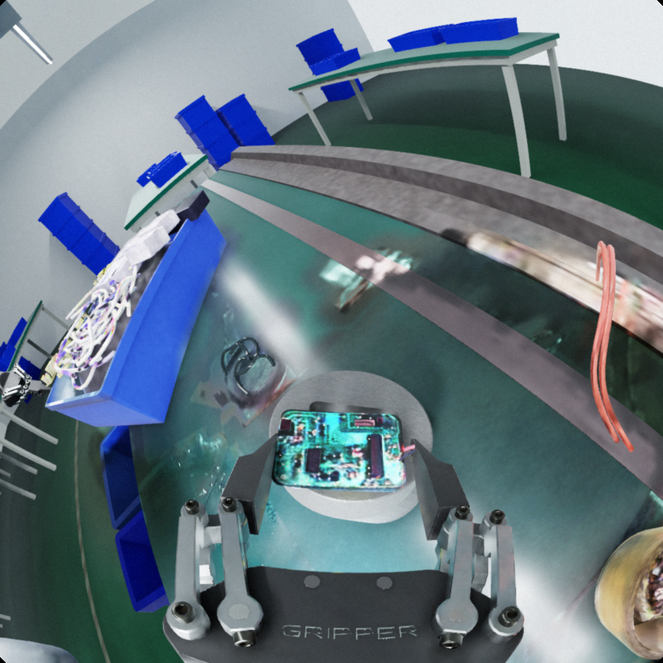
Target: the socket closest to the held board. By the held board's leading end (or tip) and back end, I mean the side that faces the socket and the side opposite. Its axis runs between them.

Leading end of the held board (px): (340, 467)
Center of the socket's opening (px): (352, 426)
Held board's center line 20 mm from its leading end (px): (342, 452)
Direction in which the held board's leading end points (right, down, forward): [-0.02, 0.73, 0.68]
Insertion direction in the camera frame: [-0.03, 0.81, 0.59]
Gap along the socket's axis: 7.2 mm
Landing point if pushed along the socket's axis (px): (339, 473)
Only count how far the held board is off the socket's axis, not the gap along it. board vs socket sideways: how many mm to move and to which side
3.8 mm, right
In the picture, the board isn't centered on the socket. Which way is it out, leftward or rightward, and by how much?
Leftward, 3.8 mm
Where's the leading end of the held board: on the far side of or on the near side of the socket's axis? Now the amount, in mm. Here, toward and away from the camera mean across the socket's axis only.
Near side, 34.8 mm
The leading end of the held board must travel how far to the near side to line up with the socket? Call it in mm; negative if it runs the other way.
-34.8
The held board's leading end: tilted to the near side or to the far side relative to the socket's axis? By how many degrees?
Far side, 7°
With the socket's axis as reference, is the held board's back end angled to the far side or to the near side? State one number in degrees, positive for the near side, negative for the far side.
7
